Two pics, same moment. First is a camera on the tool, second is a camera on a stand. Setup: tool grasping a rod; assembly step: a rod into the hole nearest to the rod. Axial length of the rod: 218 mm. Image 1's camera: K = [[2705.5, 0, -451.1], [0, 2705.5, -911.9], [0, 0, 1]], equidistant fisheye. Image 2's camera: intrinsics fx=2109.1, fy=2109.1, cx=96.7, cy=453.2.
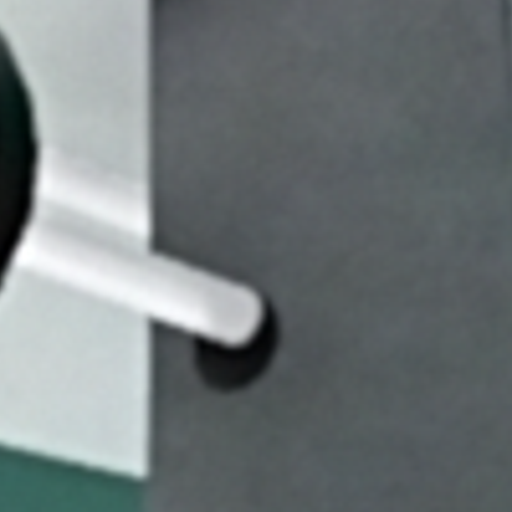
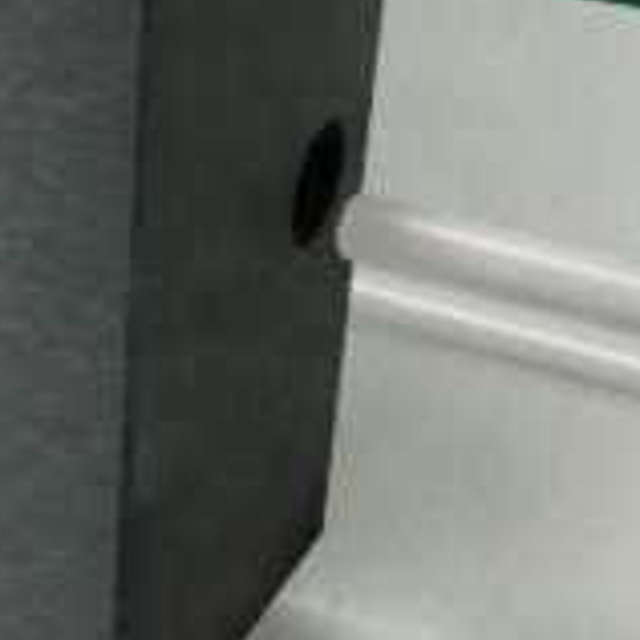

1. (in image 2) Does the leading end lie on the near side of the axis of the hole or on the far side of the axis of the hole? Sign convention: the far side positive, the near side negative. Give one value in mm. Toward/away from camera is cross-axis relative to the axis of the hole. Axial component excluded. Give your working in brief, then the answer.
Image 2: leading end at (344, 223), hole at (318, 183)
Image 1: leading end at (243, 317), hole at (235, 341)
Let g be the gap along the axis, d the offset away from image 2's camera, and s the offset downward in image 2
s ≈ 2.1 mm
In image 2 it looks 2.4 mm out along the axis: 0.95 g + 0.3 d = 2.4
In image 1 it looks 0.2 mm out along the axis: 0.64 g + 0.77 d - 0.01 s = 0.2
Solving: g = 3.3 mm, d = -2.5 mm
=> -2.5
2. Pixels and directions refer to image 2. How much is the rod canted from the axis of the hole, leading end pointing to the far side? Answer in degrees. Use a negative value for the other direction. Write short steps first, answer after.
Leading end at (344, 223)
10 mm back along its center line: (487, 260)
If it were straight, that would be at (485, 260)
The difference has a component of 2.9 px to the far side
At about 3.37 px/mm, that's 2.9 / 3.37 = 0.9 mm
Its tail end leans asin(0.9 / 10) = 5° that way, so its leading end points to the near side
=> -5
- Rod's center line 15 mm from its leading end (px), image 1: (121, 272)
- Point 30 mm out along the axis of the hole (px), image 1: (5, 255)
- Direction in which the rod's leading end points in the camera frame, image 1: [0.79, 0.50, 0.35]
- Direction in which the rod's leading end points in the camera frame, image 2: [-0.92, -0.28, 0.28]
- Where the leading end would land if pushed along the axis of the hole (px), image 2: (300, 211)
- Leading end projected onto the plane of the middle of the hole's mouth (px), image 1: (265, 326)
